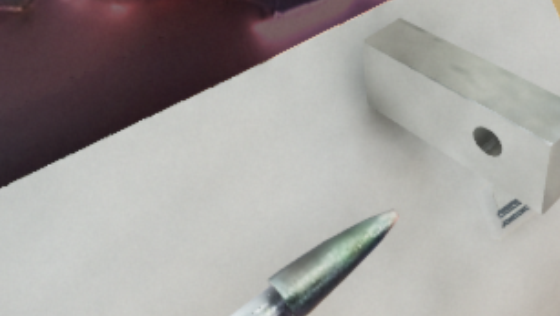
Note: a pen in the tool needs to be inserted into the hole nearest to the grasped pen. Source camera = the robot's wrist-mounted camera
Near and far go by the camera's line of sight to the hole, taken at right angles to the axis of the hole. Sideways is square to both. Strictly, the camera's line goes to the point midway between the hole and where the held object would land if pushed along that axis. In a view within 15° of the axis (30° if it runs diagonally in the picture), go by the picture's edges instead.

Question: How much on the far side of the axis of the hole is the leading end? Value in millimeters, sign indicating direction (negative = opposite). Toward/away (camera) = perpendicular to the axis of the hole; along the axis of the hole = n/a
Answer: 1

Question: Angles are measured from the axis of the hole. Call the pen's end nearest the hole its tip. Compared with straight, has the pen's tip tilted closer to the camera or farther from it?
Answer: Closer to the camera.

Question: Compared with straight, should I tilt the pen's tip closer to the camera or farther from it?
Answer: Farther from the camera.

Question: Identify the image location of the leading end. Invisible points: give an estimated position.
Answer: [395, 213]

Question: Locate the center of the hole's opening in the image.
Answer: [487, 141]

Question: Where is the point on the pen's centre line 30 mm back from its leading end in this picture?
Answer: [279, 306]

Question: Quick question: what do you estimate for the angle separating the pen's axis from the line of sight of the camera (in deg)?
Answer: 71°

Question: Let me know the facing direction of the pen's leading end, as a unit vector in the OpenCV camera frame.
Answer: [0.77, -0.48, 0.42]

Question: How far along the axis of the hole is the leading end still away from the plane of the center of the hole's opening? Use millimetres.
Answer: 30 mm

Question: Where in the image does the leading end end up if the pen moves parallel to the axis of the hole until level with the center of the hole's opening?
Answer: [483, 139]

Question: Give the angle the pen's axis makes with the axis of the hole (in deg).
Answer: 8°
